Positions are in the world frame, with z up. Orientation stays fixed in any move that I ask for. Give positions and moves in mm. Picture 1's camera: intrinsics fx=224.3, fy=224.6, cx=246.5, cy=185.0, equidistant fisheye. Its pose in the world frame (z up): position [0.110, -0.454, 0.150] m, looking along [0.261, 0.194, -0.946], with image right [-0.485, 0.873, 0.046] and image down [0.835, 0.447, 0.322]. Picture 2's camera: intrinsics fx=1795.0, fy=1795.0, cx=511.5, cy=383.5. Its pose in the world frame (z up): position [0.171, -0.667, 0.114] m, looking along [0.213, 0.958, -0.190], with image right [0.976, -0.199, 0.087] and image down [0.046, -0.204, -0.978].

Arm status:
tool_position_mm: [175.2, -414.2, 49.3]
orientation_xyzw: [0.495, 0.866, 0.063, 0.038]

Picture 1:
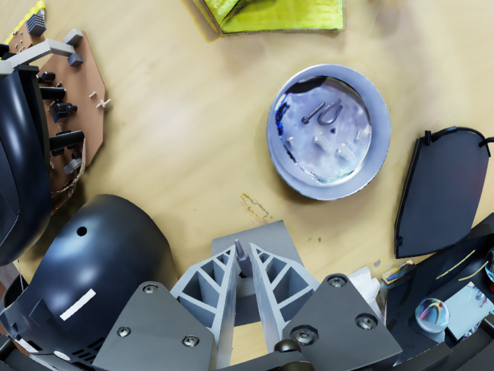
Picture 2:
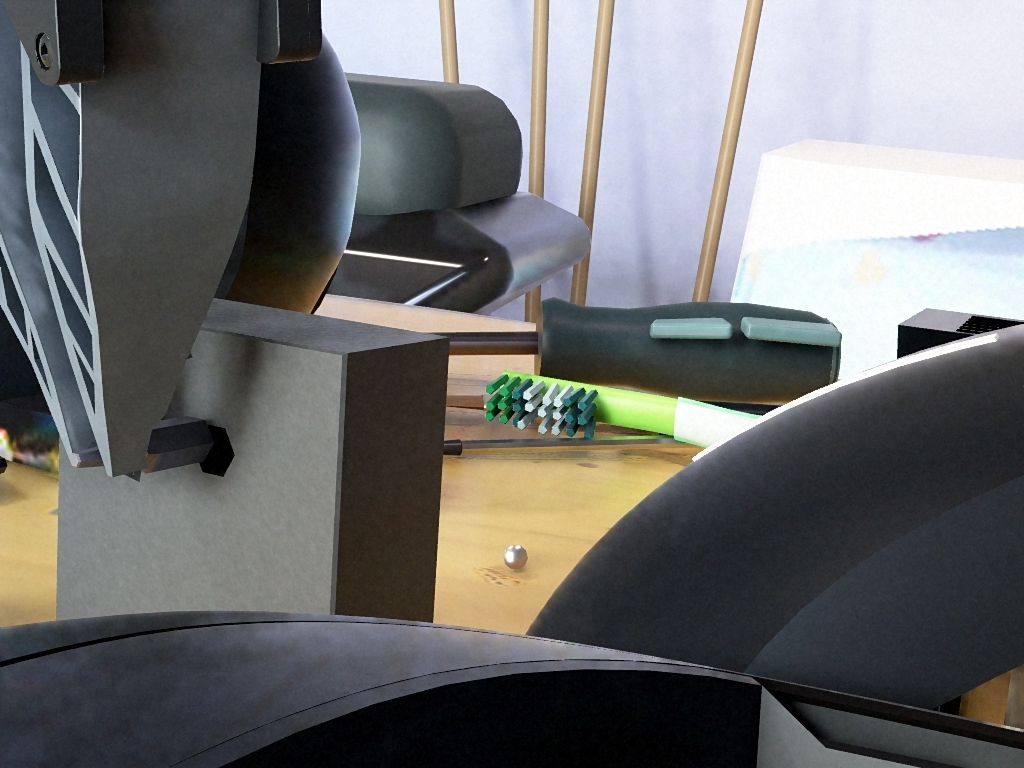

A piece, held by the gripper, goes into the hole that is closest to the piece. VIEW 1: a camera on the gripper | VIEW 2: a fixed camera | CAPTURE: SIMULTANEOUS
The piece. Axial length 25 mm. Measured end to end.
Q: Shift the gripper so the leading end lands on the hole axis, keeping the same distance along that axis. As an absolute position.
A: [176.9, -415.9, 47.8]
